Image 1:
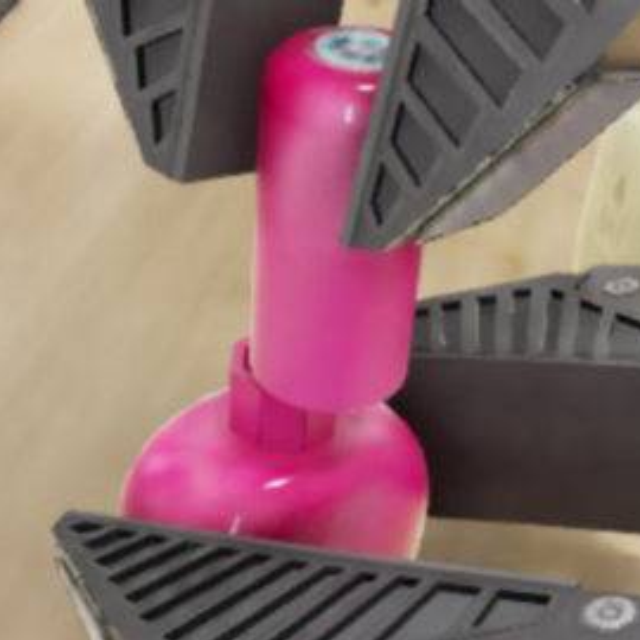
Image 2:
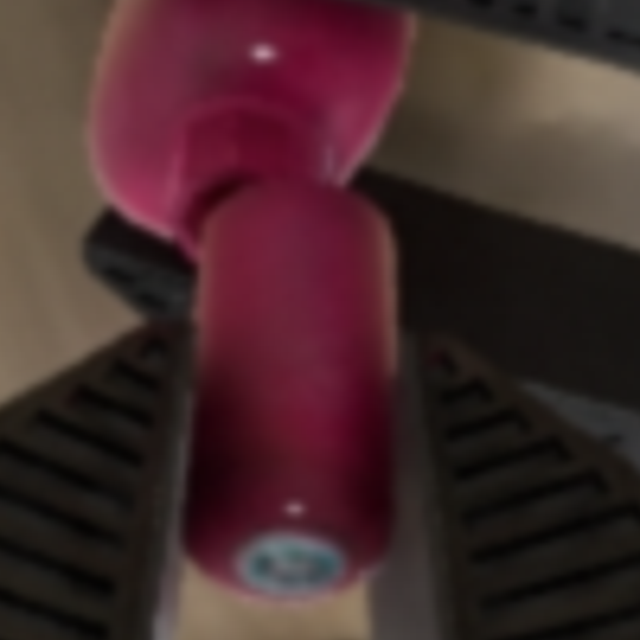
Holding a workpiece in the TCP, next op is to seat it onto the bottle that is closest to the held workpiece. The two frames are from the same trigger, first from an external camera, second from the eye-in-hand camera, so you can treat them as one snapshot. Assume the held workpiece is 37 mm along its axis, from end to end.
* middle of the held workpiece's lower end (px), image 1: [327, 367]
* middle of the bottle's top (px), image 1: [286, 359]
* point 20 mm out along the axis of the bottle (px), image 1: [295, 202]
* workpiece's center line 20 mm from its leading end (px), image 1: [341, 208]
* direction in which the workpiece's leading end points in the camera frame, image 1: [-0.07, 0.70, 0.71]
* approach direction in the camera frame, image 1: [-0.07, 0.72, 0.69]
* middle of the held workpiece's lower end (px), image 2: [296, 242]
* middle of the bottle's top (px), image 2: [236, 221]
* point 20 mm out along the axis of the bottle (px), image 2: [222, 380]
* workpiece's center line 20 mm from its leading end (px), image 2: [291, 406]
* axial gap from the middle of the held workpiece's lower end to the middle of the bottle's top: 1.6 mm
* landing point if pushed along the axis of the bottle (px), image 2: [297, 230]
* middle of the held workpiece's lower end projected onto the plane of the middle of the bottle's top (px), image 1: [326, 379]
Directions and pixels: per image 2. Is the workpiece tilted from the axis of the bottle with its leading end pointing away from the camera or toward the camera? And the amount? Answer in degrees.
1 deg toward
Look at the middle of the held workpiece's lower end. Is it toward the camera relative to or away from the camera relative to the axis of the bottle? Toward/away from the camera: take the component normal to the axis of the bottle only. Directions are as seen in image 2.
away
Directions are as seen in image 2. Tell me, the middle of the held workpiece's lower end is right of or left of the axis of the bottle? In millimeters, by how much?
5.8 mm right
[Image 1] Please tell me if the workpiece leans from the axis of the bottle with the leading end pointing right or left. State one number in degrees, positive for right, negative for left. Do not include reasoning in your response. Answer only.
0
